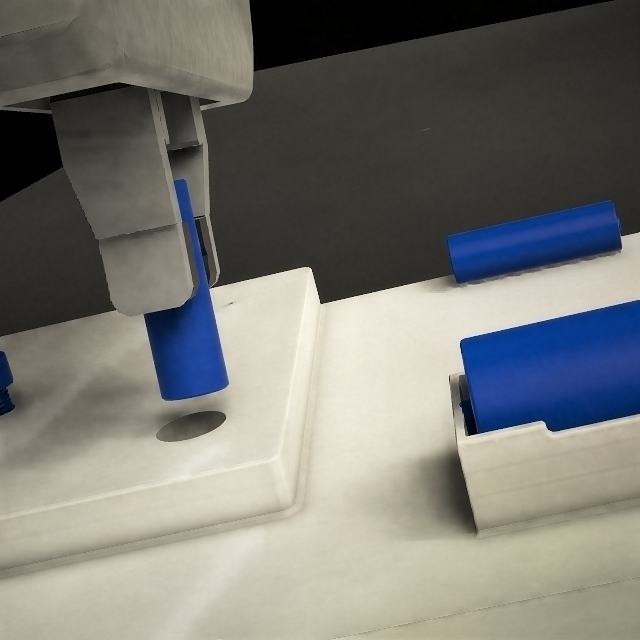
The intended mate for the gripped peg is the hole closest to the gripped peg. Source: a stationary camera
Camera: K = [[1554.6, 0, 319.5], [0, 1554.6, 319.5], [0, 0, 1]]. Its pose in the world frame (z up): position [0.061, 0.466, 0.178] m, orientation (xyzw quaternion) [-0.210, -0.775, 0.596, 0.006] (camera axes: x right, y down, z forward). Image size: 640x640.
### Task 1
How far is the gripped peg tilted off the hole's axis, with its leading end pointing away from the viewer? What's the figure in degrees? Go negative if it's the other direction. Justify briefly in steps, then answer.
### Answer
Leading end at [196, 392]
20 mm back along its center line: [177, 308]
If it were straight, that would be at [172, 313]
The difference has a component of 4.4 px away from the viewer
At about 1.13 px/mm, that's 4.4 / 1.13 = 3.9 mm
Its upper end leans asin(3.9 / 20) = 11° that way, so its leading end points toward the viewer
Answer: -11
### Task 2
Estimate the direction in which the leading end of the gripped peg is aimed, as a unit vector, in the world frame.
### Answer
[0.10, 0.18, -0.98]
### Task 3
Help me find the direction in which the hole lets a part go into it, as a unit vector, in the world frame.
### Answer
[0.00, 0.00, -1.00]
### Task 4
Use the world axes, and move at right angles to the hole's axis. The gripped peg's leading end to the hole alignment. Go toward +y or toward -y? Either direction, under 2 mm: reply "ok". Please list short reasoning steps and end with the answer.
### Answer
Move to the right ≈ -3.3 mm, along [-0.98, 0.18, 0.00]
Move away from the viewer ≈ 0.5 mm, along [-0.18, -0.98, 0.00]
y: -3.3 × 0.18 + 0.5 × -0.98 = -1.1 mm
Answer: ok
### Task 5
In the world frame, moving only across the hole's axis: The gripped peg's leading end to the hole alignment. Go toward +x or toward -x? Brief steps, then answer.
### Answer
Move to the right ≈ -3.3 mm, along [-0.98, 0.18, 0.00]
Move away from the viewer ≈ 0.5 mm, along [-0.18, -0.98, 0.00]
x: -3.3 × -0.98 + 0.5 × -0.18 = 3.1 mm
Answer: +x
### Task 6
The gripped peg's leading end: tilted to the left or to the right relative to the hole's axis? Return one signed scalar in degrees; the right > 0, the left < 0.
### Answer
-4
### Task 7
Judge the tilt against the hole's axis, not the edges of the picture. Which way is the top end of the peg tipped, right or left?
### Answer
It's tipped right.
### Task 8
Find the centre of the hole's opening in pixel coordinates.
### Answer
[190, 425]
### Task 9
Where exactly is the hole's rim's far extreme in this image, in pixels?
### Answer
[187, 414]
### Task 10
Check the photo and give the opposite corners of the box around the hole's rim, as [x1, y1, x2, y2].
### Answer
[156, 410, 225, 441]
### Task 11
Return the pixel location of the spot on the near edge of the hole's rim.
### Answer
[194, 437]
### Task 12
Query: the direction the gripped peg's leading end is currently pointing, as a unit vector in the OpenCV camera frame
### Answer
[0.20, 0.98, 0.09]
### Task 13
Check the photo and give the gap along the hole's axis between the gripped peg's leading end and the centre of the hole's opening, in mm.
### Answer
7.6 mm
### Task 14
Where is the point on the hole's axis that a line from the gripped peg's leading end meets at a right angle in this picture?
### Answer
[182, 396]
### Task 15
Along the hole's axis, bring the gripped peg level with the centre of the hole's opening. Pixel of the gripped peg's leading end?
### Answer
[204, 422]
